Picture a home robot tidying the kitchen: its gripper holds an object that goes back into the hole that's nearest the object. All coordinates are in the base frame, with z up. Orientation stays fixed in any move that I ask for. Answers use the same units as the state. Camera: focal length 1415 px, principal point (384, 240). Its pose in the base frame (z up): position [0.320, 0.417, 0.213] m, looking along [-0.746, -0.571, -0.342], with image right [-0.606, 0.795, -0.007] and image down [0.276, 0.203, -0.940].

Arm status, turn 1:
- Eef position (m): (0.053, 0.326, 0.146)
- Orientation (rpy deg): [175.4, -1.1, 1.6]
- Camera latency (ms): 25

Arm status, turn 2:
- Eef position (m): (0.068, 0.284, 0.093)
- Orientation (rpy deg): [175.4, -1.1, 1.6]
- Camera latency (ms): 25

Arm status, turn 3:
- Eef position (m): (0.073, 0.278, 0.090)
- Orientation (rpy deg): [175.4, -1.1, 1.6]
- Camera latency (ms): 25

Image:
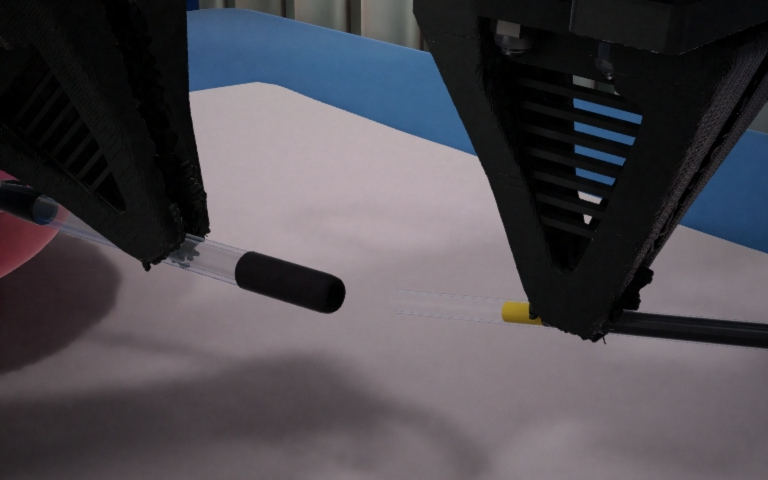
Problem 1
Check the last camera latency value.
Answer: 25 ms
